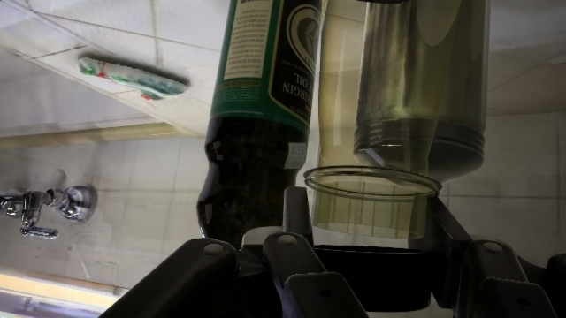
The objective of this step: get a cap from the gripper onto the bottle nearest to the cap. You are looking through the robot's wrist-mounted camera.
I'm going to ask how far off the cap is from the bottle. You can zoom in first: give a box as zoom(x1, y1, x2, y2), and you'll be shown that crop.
zoom(290, 78, 530, 318)
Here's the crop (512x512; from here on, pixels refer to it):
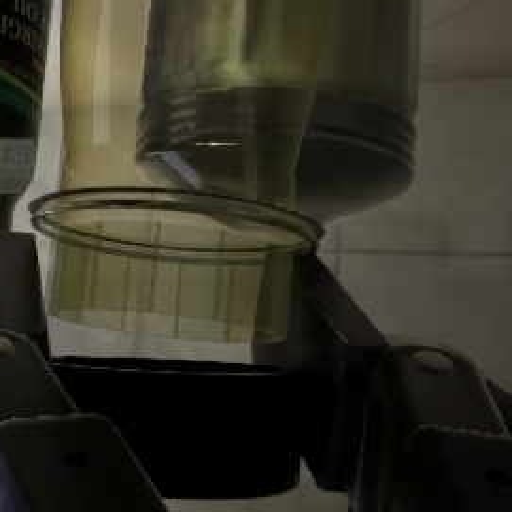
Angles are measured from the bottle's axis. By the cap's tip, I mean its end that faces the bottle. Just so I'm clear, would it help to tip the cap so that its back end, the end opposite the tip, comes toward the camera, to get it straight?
Yes
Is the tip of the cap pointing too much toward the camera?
Yes
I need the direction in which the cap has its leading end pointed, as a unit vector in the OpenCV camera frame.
[0.04, -0.99, 0.12]
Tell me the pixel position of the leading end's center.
(159, 363)
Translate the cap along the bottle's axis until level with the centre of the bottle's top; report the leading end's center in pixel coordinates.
(162, 327)
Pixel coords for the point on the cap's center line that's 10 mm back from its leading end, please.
(158, 433)
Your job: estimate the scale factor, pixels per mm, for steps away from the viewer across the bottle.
0.7
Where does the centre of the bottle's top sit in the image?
(163, 326)
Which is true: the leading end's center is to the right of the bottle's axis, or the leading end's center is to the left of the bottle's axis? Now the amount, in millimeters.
0.1 mm left
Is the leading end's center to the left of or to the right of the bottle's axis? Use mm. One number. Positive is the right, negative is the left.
-0.1
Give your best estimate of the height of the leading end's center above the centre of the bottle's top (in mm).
5.3
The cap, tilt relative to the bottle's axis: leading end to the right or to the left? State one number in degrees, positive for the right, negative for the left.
-3.4
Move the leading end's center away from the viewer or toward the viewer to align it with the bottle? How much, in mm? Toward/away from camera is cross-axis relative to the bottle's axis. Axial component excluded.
Hard to tell from this view: probably between 8.0 mm toward and 3.0 mm away. A closer look or another angle would help.
